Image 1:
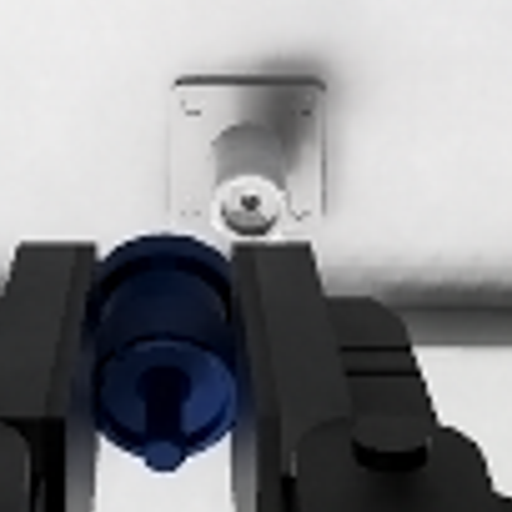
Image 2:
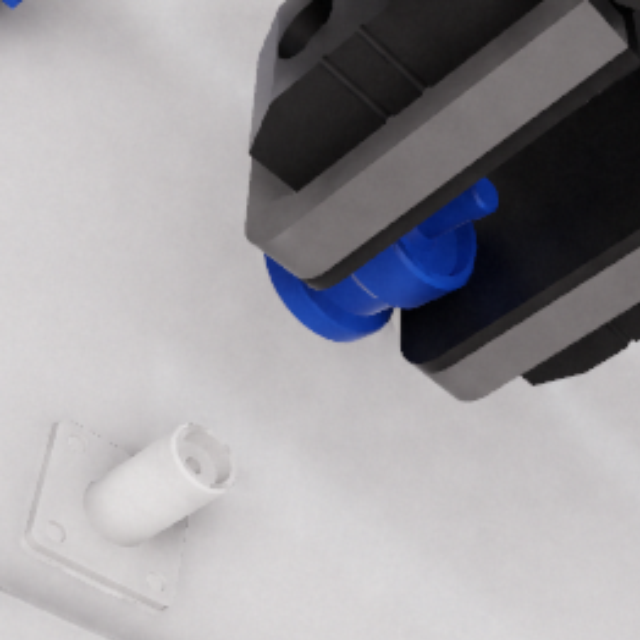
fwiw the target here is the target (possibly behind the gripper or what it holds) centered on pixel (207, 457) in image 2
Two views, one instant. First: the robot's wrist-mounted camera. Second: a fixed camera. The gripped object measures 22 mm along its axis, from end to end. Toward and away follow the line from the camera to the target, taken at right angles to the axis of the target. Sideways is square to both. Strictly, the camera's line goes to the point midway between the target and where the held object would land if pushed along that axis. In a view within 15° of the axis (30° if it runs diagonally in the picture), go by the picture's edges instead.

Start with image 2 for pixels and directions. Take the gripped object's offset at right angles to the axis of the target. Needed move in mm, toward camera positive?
-2.0 mm
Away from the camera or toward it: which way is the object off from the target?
toward
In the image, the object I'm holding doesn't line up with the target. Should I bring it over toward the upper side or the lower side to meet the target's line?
lower
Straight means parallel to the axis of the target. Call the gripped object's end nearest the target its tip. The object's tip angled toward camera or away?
away
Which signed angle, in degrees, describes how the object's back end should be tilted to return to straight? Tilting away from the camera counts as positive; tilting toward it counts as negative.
+8°
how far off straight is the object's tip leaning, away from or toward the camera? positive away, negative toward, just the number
+8°
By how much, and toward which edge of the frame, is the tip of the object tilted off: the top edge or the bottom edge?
6° toward the top edge
